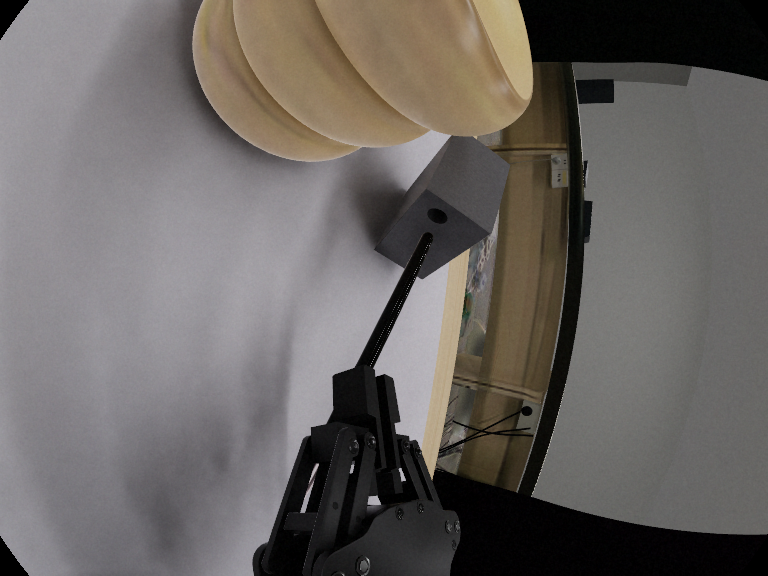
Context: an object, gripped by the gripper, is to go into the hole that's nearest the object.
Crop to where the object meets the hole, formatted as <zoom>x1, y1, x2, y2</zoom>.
<zoom>380, 190, 480, 290</zoom>
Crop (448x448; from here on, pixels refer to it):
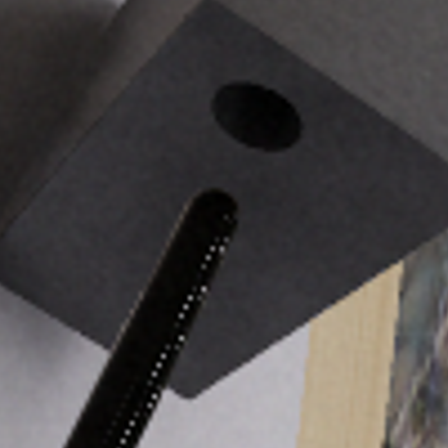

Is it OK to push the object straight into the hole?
Not yet. Tilt the object's back end 8.1 degrees nearer to the camera, pivoting on its leading end. Move the object 6.3 mm nearer to the camera. Then guide it straight in.
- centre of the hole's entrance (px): (256, 117)
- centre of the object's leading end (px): (223, 193)
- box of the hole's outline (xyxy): [211, 82, 302, 150]
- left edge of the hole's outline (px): (212, 97)
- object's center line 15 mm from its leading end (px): (165, 314)
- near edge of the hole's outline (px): (269, 88)
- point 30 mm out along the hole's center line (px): (149, 351)
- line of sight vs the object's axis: 61.5 degrees
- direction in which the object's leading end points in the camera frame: [0.43, -0.86, 0.27]

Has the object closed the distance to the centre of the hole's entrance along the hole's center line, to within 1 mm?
no
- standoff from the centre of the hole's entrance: 5.9 mm
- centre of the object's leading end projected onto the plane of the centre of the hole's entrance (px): (241, 152)
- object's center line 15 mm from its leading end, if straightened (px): (171, 306)
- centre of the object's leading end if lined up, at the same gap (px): (237, 159)
